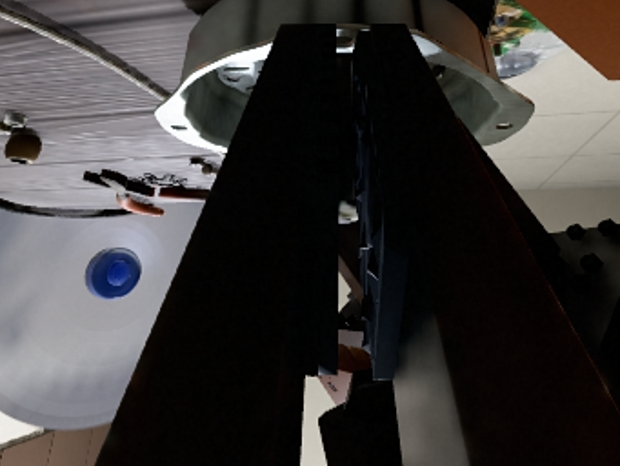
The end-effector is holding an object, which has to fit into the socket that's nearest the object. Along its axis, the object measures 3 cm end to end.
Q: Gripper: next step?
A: Shift the object 3.1 mm nearer to the camera. Then push it straight in.
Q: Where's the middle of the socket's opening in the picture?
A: [342, 42]
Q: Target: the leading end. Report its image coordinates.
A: [341, 59]
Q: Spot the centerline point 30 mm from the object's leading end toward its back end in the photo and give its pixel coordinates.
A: [342, 219]
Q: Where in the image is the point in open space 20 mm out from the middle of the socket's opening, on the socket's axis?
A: [343, 143]
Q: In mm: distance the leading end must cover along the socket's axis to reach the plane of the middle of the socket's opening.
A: 2.0 mm
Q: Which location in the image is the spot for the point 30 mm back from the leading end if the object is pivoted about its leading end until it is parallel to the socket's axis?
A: [343, 220]
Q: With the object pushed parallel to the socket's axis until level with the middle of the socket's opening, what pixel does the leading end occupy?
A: [340, 50]
